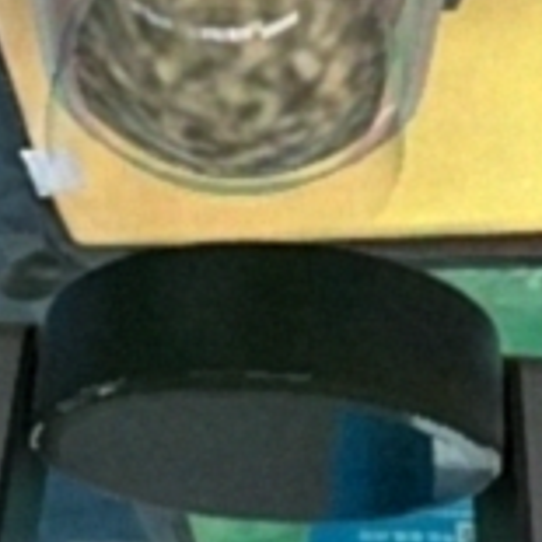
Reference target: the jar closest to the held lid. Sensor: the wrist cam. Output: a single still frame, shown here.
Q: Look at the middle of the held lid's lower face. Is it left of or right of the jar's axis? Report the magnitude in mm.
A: Right, 9.3 mm
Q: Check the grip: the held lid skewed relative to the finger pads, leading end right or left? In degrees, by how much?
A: 0°
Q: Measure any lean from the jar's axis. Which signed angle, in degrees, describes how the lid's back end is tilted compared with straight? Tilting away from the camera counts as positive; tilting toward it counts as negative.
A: +11°
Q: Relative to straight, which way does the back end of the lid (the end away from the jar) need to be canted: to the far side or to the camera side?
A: Camera side
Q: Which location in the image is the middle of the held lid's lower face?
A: (268, 350)
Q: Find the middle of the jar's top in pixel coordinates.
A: (226, 113)
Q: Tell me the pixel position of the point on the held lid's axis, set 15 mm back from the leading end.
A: (262, 448)
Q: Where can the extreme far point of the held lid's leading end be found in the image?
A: (257, 422)
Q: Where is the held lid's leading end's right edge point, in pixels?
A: (492, 365)
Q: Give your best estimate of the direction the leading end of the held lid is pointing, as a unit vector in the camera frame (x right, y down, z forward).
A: [0.07, -0.93, 0.35]
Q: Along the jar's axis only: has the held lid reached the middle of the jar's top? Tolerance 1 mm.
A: No
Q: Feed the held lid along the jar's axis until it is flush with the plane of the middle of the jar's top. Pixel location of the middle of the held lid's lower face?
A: (281, 113)
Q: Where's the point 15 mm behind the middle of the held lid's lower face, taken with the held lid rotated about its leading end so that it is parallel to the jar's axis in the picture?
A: (263, 440)
